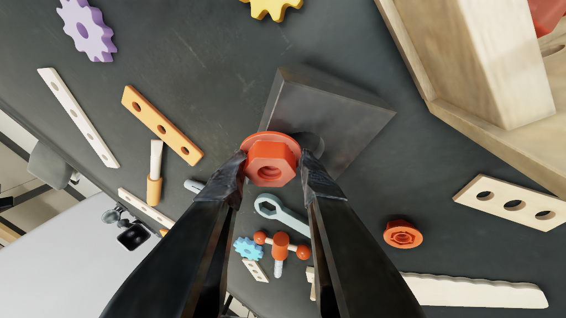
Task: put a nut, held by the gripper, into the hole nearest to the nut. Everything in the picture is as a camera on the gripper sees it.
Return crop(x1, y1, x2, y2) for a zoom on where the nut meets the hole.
crop(170, 20, 390, 240)
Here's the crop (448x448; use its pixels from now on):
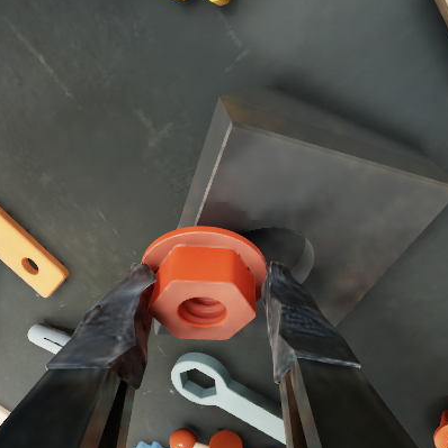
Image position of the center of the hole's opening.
[259, 272]
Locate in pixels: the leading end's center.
[205, 273]
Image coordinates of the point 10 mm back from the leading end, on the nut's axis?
[203, 302]
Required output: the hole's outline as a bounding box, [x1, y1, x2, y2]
[202, 227, 314, 308]
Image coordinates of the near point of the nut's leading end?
[186, 225]
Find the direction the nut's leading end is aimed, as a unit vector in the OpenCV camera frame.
[0.00, -0.75, 0.66]
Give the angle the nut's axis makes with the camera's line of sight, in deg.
47.1°
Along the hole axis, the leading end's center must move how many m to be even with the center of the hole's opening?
0.010 m
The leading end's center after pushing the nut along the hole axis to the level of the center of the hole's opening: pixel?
[199, 249]
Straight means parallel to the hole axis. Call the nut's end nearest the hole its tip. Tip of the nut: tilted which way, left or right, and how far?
11.9° to the right
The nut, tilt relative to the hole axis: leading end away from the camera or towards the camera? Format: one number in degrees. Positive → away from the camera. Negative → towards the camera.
2.7
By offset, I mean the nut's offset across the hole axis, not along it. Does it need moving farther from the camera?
Yes.
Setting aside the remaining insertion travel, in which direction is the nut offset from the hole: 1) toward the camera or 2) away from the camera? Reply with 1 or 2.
1
